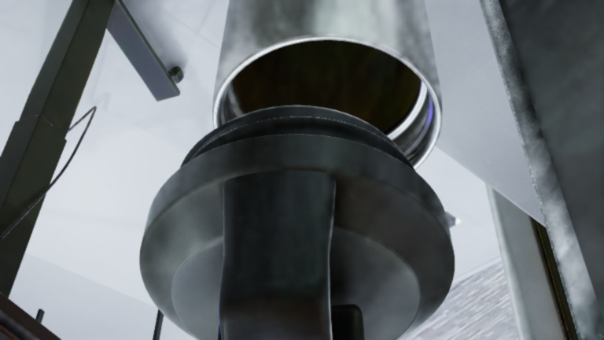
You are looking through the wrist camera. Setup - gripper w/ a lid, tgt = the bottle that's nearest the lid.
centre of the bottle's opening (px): [326, 128]
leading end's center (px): [298, 192]
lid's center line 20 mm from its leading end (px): [297, 249]
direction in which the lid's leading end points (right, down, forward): [0.02, -0.69, 0.72]
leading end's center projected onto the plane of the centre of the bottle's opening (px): [301, 101]
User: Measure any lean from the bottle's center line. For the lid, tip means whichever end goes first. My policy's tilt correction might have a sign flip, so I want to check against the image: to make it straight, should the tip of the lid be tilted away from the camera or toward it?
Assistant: The tip should be tilted toward the camera.
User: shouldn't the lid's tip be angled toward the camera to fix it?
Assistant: yes
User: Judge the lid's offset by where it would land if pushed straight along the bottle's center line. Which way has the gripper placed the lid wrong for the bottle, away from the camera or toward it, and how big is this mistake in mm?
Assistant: Toward the camera, 11.5 mm.
